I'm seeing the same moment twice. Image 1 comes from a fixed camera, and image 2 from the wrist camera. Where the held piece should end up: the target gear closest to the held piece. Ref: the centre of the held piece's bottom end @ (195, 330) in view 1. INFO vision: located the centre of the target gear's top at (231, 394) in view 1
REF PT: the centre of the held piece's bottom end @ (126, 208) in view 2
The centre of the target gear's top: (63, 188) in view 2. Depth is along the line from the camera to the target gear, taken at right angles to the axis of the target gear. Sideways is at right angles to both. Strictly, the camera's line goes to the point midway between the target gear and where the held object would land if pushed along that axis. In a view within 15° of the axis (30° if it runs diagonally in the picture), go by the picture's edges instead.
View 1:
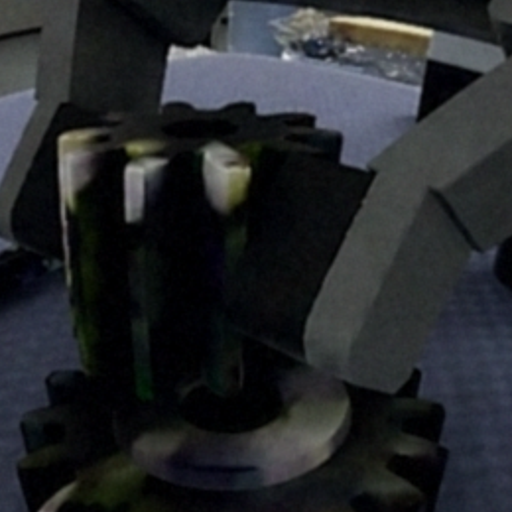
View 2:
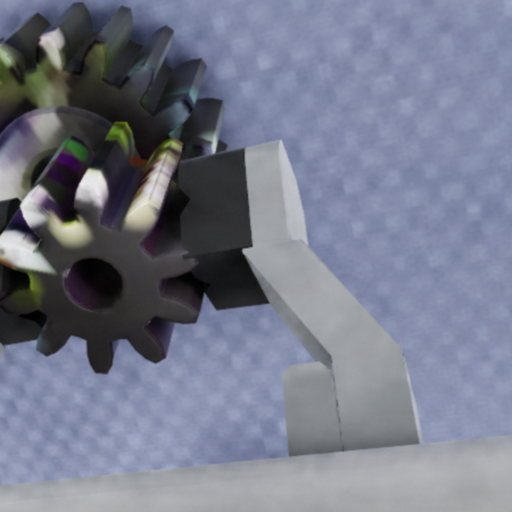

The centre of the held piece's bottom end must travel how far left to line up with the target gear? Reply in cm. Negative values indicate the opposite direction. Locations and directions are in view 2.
1.07

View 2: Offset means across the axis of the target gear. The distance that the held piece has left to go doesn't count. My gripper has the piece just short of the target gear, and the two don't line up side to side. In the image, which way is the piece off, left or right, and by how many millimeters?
Right, 10.7 mm
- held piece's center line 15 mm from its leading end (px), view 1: (196, 214)
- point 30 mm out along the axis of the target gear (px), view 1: (244, 127)
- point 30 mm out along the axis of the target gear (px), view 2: (12, 276)
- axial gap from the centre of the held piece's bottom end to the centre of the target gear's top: 0.25 cm
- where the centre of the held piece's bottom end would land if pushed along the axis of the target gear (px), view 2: (129, 202)
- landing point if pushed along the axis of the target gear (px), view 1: (195, 347)

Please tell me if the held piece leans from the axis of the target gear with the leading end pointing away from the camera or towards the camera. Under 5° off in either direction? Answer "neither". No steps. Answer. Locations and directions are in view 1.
neither
